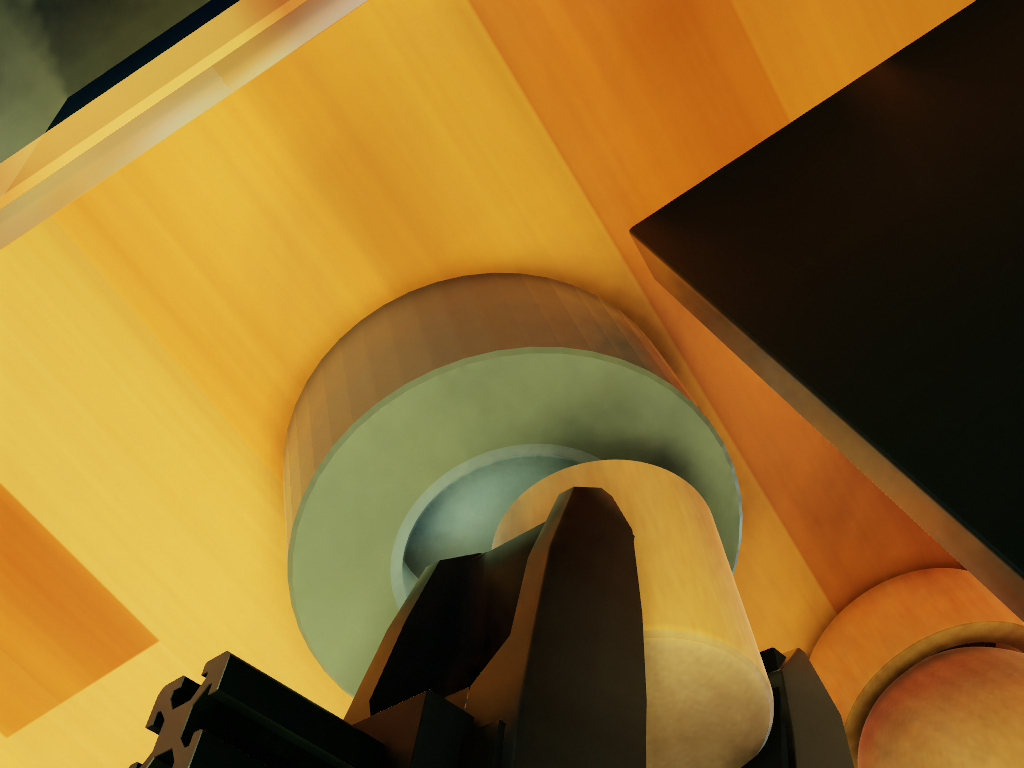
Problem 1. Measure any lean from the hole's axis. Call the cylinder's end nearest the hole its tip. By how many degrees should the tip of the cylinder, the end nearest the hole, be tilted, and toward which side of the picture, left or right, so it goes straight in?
8° to the left

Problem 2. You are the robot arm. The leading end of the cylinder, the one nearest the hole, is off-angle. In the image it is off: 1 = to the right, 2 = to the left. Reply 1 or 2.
1

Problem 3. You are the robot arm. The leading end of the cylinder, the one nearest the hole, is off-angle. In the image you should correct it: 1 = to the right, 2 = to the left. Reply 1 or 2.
2

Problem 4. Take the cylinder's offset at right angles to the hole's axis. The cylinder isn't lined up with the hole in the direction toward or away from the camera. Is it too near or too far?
Too near

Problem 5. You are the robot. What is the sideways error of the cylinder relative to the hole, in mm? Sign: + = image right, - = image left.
+10.1 mm

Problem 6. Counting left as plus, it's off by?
-10.1 mm

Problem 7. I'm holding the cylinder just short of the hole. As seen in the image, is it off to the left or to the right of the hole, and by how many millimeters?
To the right, 10.1 mm

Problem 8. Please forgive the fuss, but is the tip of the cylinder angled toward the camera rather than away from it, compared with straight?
Yes

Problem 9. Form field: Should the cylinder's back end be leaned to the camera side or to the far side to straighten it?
The back end should be leaned 4° to the camera side.
